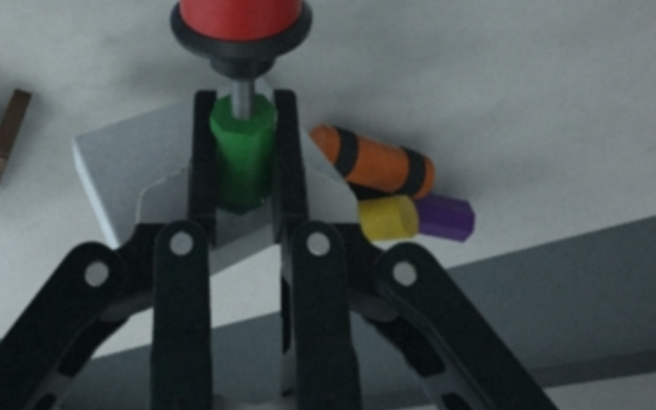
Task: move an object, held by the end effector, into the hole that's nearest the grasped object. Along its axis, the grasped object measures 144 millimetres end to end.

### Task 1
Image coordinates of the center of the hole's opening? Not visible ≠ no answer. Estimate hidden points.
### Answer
(235, 183)
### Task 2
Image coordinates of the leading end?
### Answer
(245, 181)
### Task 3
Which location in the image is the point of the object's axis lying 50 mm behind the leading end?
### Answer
(241, 41)
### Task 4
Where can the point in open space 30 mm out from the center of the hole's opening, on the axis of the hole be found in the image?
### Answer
(249, 125)
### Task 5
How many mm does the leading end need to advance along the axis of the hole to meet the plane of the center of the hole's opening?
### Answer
16.4 mm
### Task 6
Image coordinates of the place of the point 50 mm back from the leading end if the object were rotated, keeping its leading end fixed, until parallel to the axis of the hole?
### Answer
(278, 57)
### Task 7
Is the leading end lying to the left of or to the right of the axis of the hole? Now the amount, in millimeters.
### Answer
right, 2.9 mm
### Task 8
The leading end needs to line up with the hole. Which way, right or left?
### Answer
left
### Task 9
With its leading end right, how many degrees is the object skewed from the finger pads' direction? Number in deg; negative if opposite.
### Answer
+3
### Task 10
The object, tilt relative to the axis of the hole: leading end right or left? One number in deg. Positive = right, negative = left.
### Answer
+10
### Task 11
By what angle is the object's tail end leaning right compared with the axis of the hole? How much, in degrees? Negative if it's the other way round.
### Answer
-10
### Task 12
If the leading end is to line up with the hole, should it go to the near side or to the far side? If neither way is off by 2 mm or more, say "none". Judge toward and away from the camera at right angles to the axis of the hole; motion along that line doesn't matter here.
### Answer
far side
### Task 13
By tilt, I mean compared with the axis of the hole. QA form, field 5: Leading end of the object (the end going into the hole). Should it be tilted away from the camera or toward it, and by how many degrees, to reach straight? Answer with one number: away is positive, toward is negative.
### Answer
4°
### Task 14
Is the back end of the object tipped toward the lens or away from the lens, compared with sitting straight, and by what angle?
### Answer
Away from the lens, 4°
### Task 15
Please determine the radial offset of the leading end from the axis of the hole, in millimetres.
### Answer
9.9 mm
